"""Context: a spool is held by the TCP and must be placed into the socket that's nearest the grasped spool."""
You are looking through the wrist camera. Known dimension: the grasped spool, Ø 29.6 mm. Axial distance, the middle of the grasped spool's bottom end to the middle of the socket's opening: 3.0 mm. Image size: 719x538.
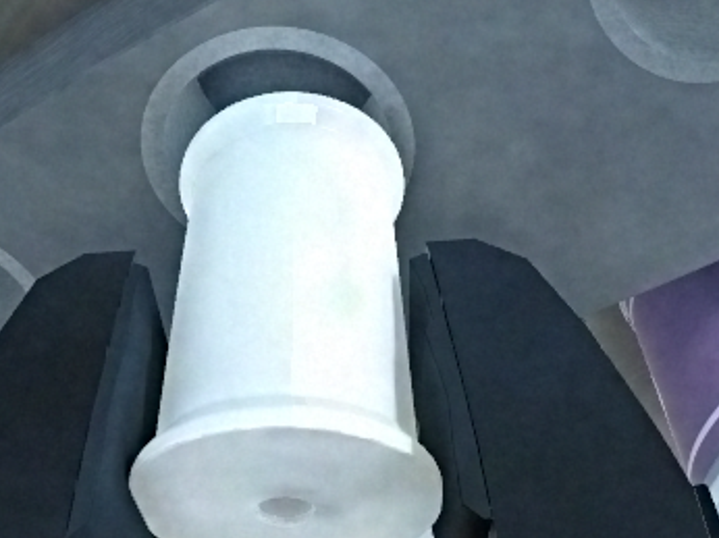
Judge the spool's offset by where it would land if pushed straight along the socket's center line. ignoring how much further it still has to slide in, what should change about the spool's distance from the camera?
make it closer
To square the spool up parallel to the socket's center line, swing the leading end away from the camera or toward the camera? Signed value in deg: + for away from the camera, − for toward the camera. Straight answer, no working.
+5
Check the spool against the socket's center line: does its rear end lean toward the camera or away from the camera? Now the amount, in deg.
Away, 5°
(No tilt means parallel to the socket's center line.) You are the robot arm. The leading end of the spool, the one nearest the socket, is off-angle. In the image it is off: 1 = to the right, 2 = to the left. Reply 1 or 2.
2
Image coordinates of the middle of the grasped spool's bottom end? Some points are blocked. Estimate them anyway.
[291, 184]
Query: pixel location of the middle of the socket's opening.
[276, 153]
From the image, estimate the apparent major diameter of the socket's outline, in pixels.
229 px
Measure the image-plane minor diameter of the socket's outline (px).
193 px
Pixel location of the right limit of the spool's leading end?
[401, 192]
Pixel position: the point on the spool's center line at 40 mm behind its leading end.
[286, 442]
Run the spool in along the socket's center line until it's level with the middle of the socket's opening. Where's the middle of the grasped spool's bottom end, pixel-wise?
[292, 172]
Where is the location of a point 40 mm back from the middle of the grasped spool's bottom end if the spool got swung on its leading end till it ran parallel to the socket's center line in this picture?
[276, 422]
